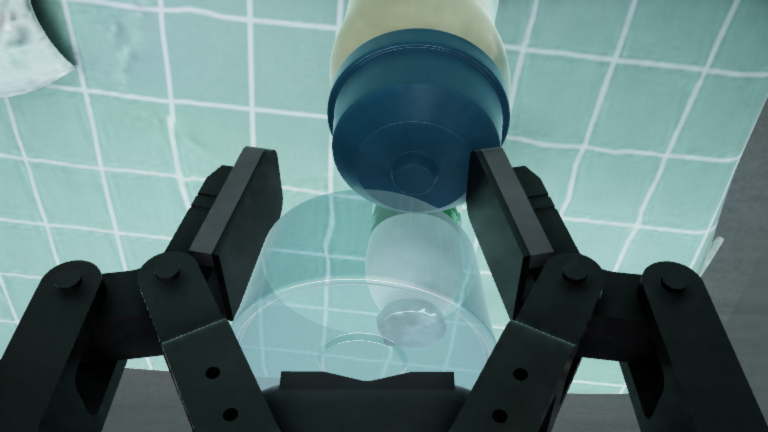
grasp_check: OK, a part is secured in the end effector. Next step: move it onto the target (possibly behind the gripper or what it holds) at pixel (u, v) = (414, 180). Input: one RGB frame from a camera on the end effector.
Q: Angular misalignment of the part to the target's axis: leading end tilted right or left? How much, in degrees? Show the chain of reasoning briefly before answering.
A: Leading end at x=369, y=268
20 mm back along its center line: x=364, y=342
If it were straight, that would be at x=361, y=342
The difference has a component of 2.2 px right
At about 4.92 px/mm, that's 2.2 / 4.92 = 0.4 mm
Its tail end leans asin(0.4 / 20) = 1° that way, so its leading end points left
Final answer: 1° left

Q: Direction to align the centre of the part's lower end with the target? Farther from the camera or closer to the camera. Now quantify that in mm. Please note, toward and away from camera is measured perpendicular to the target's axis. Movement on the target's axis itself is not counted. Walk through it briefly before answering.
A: Leading end at x=369, y=268, target at x=414, y=180
Gap along the axis ≈ 27.2 mm
Pushed straight on, it lands at x=377, y=185
Its miss has a component of 7.8 px farther from the camera
Scale that way ≈ 3.01 px/mm
Offset = 7.8 / 3.01 = 2.6 mm
Final answer: 2.6 mm closer
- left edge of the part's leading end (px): x=261, y=262
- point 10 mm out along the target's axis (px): x=412, y=209
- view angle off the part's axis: 48°
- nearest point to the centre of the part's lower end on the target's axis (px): x=410, y=264
